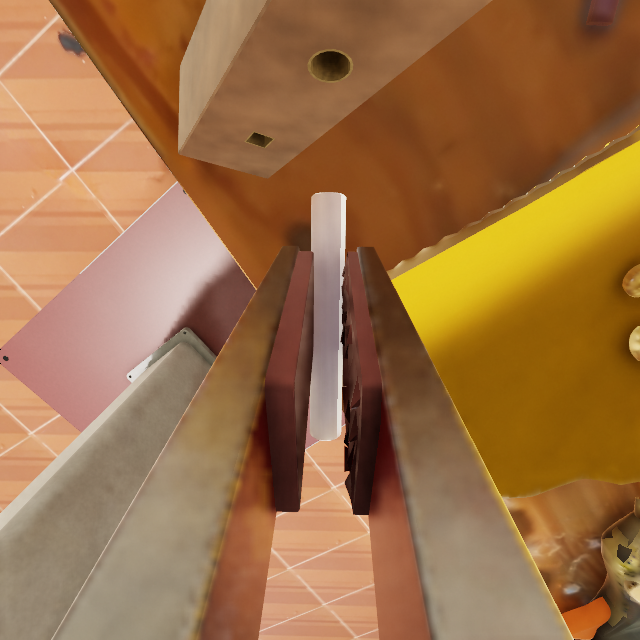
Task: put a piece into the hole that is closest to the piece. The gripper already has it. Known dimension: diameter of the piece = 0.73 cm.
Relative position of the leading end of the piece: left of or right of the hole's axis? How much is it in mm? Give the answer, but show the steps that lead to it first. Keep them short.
Leading end at (328, 195), hole at (330, 67)
Gap along the axis ≈ 26.4 mm
Pushed straight in, it lands at (329, 72)
Its miss has a component of 0.9 px left
Scale that way ≈ 4.76 px/mm
Offset = 0.9 / 4.76 = 0.2 mm
=> 0.2 mm left
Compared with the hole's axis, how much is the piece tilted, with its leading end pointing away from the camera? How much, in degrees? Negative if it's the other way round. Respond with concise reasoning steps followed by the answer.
If it were straight, the piece would be seen about 69° from end-on
It's seen about 80° from end-on
Its rear end leans 80 - 69 = 11° away from the camera, so its leading end points towards the camera
=> -11
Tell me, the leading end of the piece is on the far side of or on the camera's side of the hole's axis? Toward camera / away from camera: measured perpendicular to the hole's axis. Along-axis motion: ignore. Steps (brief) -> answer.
Leading end at (328, 195), hole at (330, 67)
Gap along the axis ≈ 26.4 mm
Pushed straight in, it lands at (329, 72)
Its miss has a component of 5.5 px away from the camera
Scale that way ≈ 3.48 px/mm
Offset = 5.5 / 3.48 = 1.6 mm
=> far side
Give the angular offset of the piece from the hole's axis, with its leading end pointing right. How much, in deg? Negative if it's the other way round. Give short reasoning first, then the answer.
Leading end at (328, 195)
50 mm back along its center line: (325, 420)
If it were straight, that would be at (327, 436)
The difference has a component of 2.3 px left
At about 4.6 px/mm, that's 2.3 / 4.6 = 0.5 mm
Its rear end leans asin(0.5 / 50) = 1° that way, so its leading end points right
=> 1
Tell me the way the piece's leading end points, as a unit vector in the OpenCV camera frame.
[0.01, -0.99, -0.16]
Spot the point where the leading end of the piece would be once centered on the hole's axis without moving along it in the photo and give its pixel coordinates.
(329, 192)
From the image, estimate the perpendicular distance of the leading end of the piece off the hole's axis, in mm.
1.6
